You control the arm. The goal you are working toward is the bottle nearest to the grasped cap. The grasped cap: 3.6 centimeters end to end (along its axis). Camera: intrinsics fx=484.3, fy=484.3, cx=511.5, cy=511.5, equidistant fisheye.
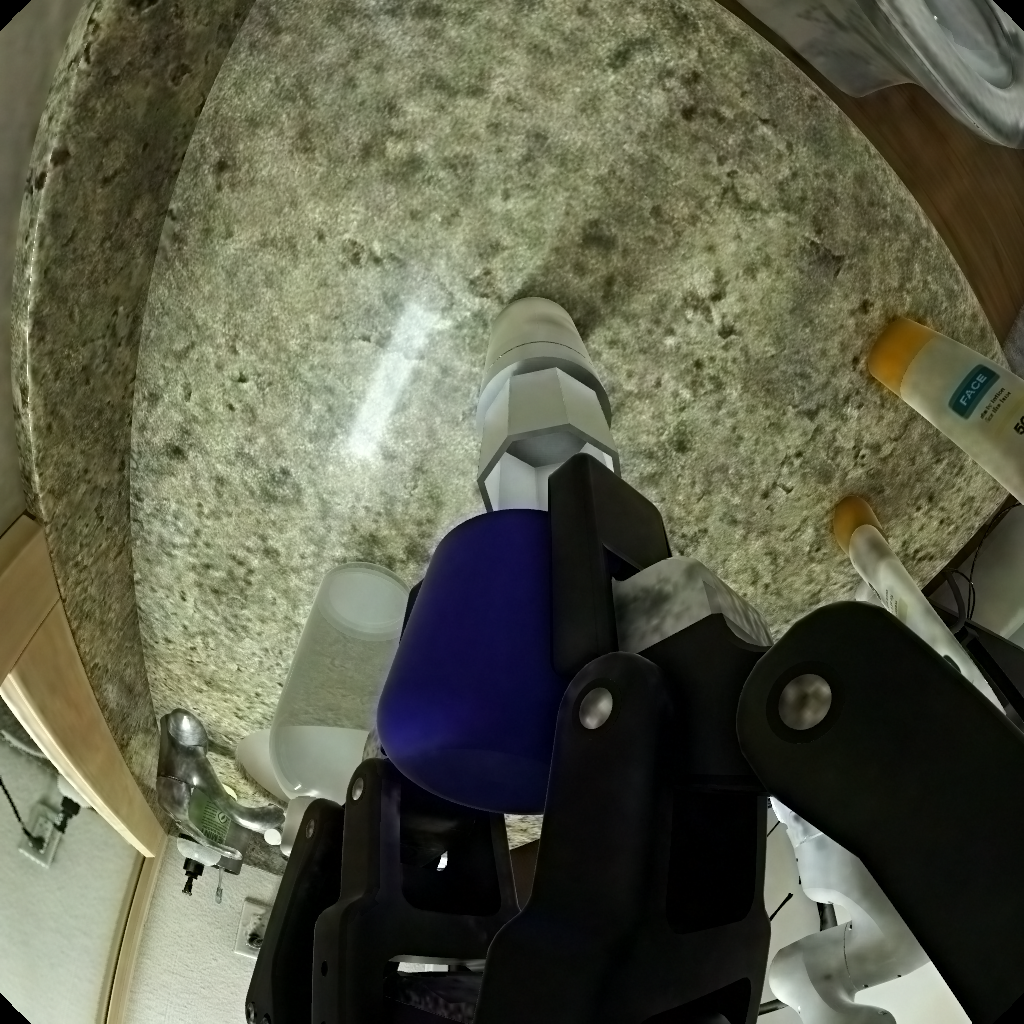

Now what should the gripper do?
Swing the grasped cap's rear end 7.6 degrees right, pivoting on its leading end. Shift the grasped cap 5.7 mm right and 7.0 mm closer to the camera. Then slide it straight on.
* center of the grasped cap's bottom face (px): (529, 592)
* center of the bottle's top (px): (552, 491)
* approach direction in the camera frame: [0.01, -0.59, 0.81]
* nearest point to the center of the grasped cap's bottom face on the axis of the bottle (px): (560, 561)
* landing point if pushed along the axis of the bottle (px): (527, 520)
